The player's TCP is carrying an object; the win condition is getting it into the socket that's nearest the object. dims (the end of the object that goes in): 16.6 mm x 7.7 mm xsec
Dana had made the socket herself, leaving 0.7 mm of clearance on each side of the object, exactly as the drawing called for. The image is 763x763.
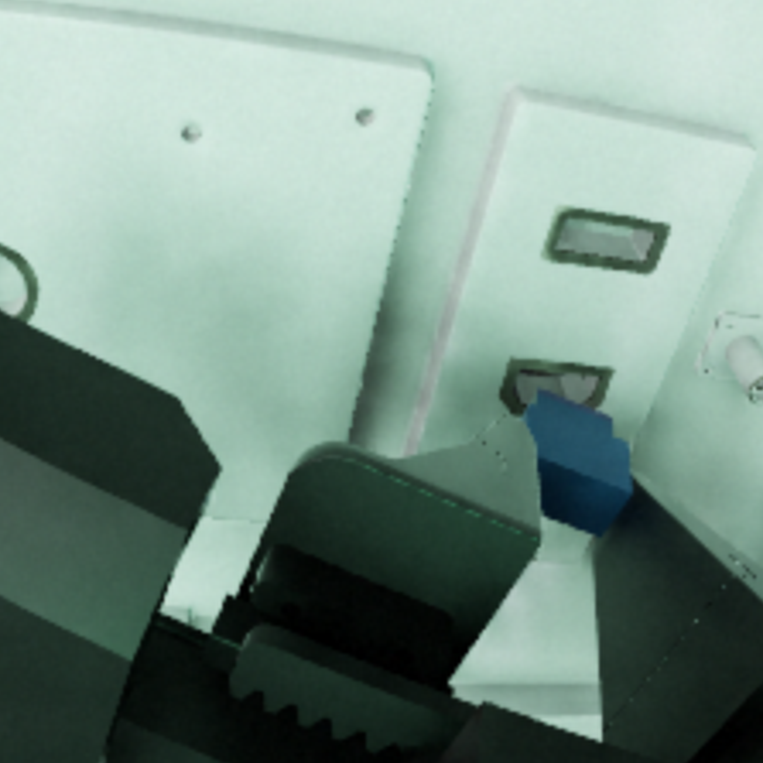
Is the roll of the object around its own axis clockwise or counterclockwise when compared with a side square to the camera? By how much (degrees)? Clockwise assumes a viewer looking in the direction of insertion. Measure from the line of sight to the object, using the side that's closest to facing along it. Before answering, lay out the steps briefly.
Across its leading end, its midline runs from x=530, y=402 to x=604, y=431
Square to the camera, that would run from x=526, y=416 to x=608, y=418
So it's rolled about 24° clockwise
=> Clockwise, 24°

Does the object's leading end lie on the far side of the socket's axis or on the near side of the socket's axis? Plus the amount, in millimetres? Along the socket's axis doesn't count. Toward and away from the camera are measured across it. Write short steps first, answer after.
Leading end at x=567, y=417, socket at x=553, y=391
Gap along the axis ≈ 12.1 mm
Pushed straight in, it lands at x=554, y=380
Its miss has a component of 10.0 px to the near side
Scale that way ≈ 3.54 px/mm
Offset = 10.0 / 3.54 = 2.8 mm
=> Near side, 2.8 mm

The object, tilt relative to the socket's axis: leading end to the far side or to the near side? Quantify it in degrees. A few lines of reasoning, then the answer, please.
Leading end at x=567, y=417
20 mm back along its center line: x=566, y=474
If it were straight, that would be at x=592, y=486
The difference has a component of 16.0 px to the near side
At about 3.66 px/mm, that's 16.0 / 3.66 = 4.4 mm
Its back end leans asin(4.4 / 20) = 13° that way, so its leading end points to the far side
=> Far side, 13°

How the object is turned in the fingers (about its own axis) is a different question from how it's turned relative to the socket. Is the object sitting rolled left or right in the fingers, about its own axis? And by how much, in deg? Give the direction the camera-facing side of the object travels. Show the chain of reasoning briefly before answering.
Across its leading end, its midline runs from x=530, y=402 to x=604, y=431
Square in the fingers, that would run from x=530, y=400 to x=603, y=433
So it's rolled about 3° left
=> Left, 3°

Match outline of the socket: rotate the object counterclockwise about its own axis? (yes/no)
Yes

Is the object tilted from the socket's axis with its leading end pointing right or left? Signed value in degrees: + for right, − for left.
11

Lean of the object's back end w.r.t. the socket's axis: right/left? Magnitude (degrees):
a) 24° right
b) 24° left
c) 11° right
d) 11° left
d
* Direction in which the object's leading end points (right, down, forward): [0.09, -0.44, 0.89]
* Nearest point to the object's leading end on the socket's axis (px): x=566, y=428
